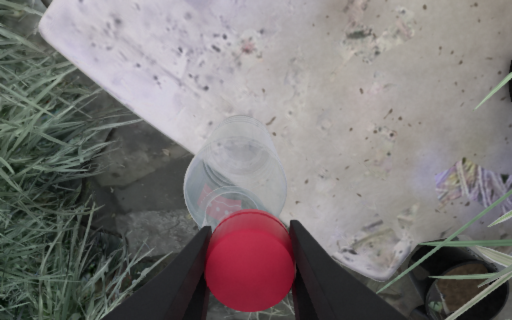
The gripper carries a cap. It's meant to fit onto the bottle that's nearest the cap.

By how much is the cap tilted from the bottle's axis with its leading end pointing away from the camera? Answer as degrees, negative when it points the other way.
4
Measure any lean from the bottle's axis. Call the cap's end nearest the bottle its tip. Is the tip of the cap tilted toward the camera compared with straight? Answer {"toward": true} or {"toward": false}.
{"toward": false}
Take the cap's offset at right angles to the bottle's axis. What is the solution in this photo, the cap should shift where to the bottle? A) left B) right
A
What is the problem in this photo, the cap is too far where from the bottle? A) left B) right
B
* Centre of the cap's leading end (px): (250,246)
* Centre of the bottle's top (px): (229,237)
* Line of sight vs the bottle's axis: 31 degrees
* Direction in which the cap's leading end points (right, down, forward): [0.00, -0.20, 0.98]
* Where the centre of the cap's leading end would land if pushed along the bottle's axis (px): (250,237)
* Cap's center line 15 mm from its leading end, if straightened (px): (251,271)
